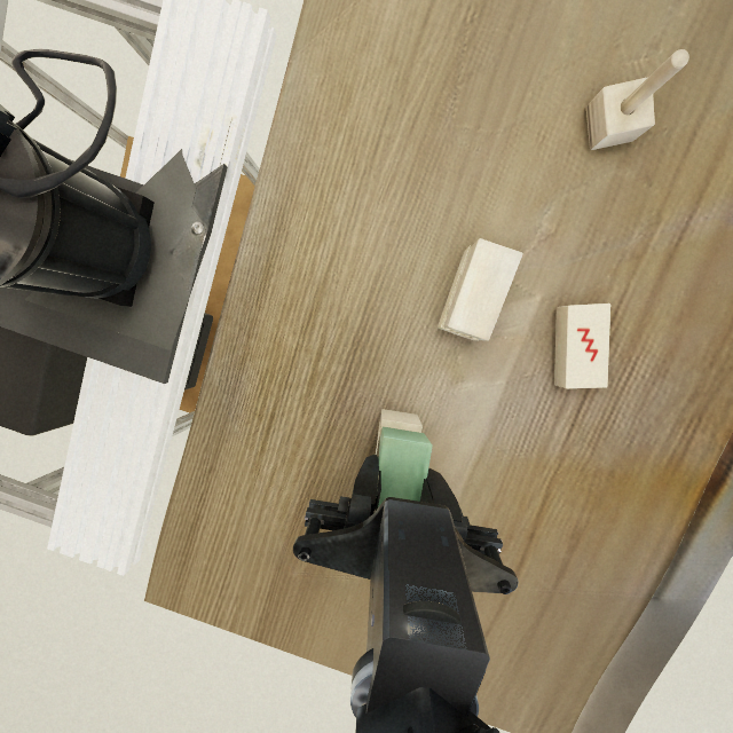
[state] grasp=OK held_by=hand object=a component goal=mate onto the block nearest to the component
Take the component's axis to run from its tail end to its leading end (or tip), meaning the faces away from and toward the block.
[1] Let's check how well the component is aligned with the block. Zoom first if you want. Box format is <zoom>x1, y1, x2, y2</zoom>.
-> <zoom>290, 390, 470, 570</zoom>
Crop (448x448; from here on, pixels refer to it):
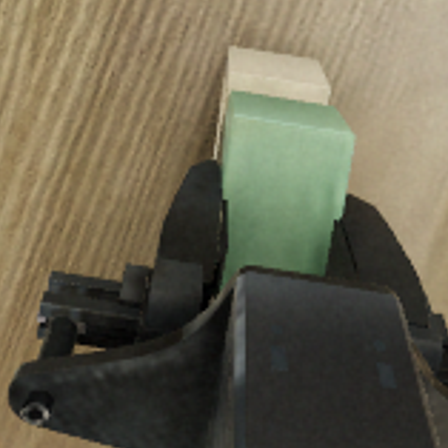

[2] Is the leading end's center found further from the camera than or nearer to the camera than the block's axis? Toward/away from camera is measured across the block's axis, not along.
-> Further

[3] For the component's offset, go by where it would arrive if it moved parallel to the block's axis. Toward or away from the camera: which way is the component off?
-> Away from the camera

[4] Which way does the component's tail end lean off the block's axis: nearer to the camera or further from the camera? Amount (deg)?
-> 5° nearer

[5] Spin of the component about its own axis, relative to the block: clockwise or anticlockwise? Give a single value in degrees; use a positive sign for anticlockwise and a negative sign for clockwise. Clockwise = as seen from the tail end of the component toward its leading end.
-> 0

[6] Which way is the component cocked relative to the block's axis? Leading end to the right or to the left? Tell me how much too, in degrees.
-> 2° left

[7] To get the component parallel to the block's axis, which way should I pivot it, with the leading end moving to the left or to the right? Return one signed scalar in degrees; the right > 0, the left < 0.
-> 2
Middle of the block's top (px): (263, 181)
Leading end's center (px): (265, 201)
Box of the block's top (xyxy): [196, 70, 332, 288]
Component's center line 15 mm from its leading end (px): (270, 223)
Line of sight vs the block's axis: 25°
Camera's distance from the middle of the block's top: 22.6 cm
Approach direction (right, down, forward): [0.05, -0.12, 0.99]
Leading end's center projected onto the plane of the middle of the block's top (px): (265, 194)
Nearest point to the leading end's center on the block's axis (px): (263, 187)
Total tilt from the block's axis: 5°
